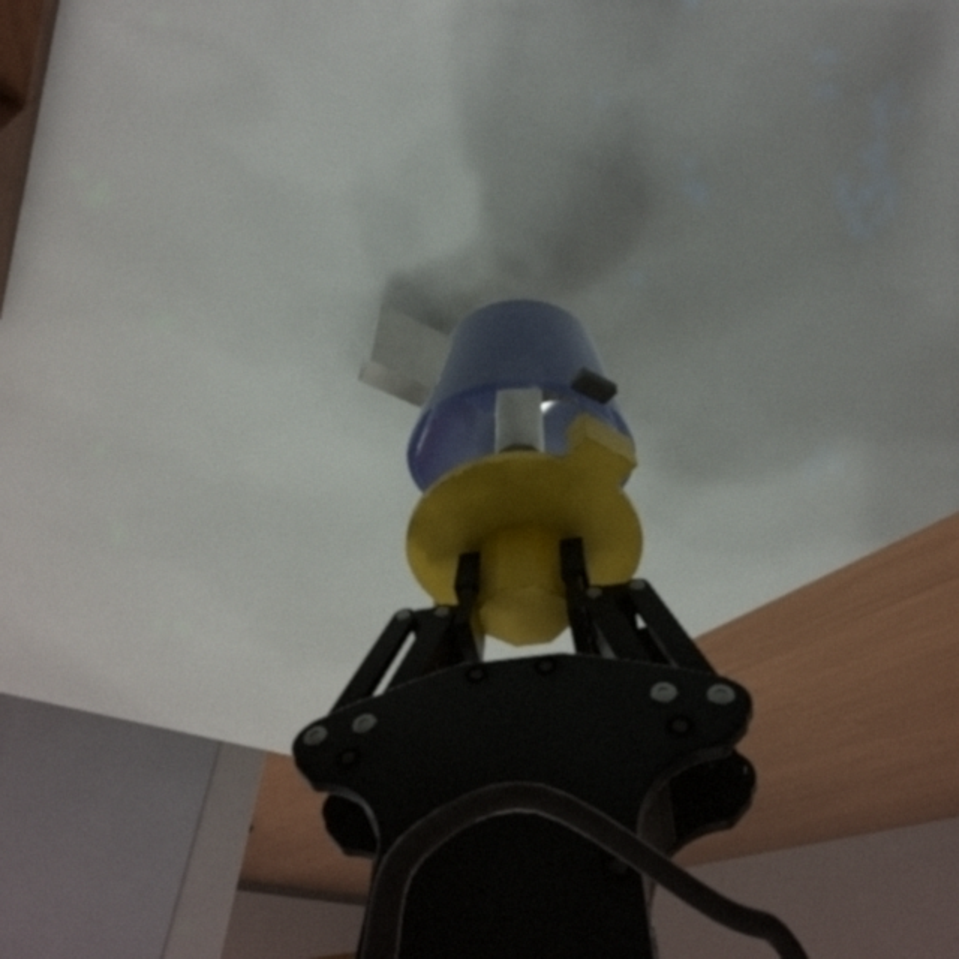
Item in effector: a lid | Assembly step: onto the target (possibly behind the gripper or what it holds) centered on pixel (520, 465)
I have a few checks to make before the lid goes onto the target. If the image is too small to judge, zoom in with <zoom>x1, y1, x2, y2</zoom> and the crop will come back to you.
<zoom>330, 290, 730, 690</zoom>
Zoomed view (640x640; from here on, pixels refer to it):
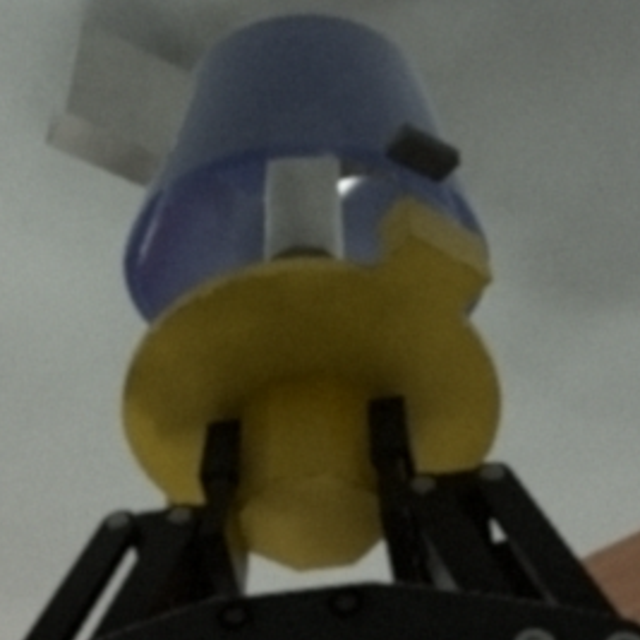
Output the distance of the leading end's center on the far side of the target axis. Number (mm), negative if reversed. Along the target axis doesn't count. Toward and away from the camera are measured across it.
15.6
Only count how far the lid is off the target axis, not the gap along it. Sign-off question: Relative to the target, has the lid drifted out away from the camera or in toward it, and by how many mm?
Out away from the camera, 15.6 mm
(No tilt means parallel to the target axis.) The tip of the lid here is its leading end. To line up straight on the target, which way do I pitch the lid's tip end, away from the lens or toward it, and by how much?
Toward the lens, 12°
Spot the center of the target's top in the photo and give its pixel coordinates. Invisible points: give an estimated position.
(305, 280)
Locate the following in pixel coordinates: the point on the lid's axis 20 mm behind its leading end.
(311, 453)
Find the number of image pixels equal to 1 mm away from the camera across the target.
3.5
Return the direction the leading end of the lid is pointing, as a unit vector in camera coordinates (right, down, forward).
[0.03, -0.62, 0.78]
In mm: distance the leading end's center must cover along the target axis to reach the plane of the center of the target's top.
10.6 mm
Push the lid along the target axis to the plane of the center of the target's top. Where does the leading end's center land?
(308, 332)
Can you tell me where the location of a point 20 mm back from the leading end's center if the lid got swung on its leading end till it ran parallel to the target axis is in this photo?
(309, 467)
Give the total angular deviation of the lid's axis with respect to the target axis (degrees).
12
